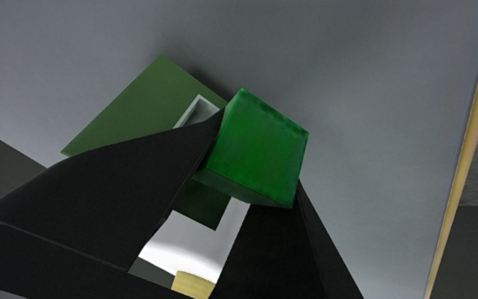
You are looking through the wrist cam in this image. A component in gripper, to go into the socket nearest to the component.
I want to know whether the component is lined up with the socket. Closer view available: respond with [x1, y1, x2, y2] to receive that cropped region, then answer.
[80, 30, 340, 290]
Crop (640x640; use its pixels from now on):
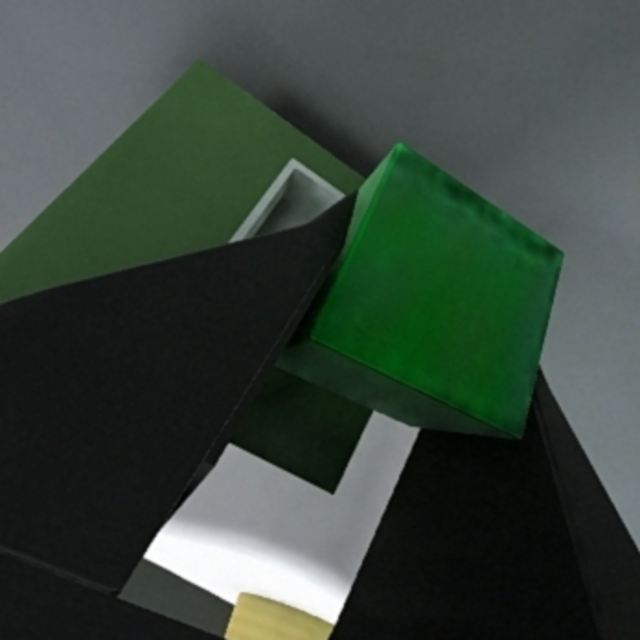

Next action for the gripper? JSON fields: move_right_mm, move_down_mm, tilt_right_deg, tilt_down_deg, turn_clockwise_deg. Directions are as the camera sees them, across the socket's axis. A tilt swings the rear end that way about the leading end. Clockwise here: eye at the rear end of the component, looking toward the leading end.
{"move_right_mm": -10.9, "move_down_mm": -14.6, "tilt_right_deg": -1, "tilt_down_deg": -1, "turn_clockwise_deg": 6}

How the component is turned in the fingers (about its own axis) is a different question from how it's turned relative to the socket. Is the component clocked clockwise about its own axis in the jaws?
No

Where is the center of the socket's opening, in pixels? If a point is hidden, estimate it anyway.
(325, 266)

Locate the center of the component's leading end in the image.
(370, 323)

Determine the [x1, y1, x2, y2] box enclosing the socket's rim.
[209, 167, 417, 372]

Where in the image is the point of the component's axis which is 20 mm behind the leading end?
(407, 309)

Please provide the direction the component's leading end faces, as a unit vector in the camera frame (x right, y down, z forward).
[-0.43, 0.21, 0.88]

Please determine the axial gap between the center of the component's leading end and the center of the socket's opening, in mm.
4.2

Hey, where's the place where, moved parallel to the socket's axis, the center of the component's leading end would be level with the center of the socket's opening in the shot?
(364, 326)
